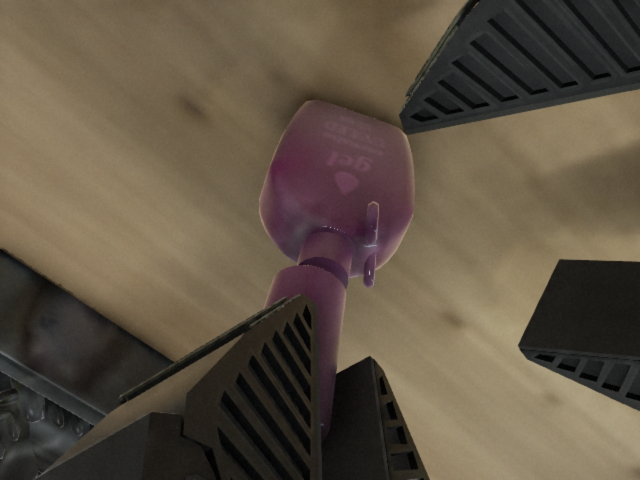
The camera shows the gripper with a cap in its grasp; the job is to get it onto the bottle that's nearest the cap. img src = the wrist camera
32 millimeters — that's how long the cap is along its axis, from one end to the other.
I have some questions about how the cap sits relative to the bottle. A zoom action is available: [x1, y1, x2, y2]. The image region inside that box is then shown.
[260, 230, 390, 360]
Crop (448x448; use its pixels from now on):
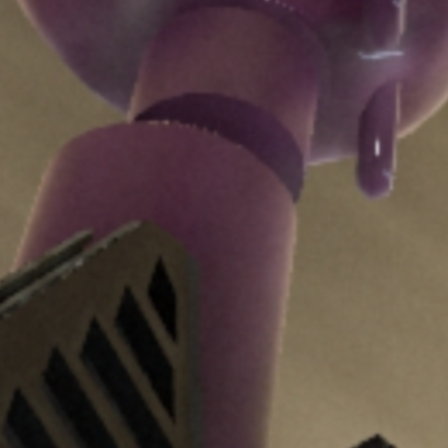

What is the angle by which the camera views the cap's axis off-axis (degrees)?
51 degrees

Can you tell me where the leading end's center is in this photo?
(170, 201)

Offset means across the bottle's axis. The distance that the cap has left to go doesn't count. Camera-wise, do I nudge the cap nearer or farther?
farther

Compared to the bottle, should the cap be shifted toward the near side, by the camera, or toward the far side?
Toward the far side, 1.6 mm.

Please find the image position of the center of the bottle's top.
(211, 166)

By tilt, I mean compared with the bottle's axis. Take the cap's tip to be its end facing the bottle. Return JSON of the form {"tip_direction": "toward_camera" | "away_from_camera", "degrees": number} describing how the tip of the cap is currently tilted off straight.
{"tip_direction": "toward_camera", "degrees": 9}

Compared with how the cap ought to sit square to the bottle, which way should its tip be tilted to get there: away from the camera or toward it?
Away from the camera

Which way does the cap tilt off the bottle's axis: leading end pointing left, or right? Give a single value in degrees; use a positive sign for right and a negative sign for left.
1

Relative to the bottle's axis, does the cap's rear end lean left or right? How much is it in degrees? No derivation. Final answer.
Left, 1 degree

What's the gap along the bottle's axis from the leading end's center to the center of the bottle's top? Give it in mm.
5.6 mm

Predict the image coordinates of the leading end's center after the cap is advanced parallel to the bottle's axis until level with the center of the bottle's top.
(183, 140)

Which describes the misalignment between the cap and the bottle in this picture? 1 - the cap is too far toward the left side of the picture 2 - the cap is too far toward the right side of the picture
1
